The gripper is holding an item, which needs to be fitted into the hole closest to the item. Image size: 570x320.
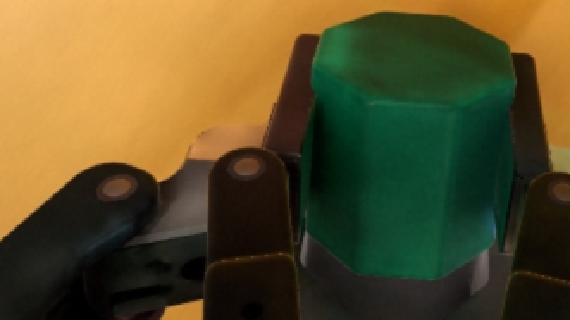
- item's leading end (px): (401, 215)
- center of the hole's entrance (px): (397, 239)
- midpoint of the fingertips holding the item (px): (412, 78)
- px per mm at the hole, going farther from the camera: 3.9
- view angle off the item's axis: 53°
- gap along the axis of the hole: 7.1 mm
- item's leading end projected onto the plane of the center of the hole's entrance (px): (397, 238)
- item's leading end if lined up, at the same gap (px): (401, 216)
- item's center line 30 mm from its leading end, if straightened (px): (420, 108)
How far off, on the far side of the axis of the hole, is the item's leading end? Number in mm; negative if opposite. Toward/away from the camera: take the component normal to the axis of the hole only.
0.2
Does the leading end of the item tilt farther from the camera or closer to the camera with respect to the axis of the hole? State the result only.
closer
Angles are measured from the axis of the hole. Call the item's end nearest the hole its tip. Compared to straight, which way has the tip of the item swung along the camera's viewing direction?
Toward the camera
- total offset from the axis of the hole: 0.2 mm
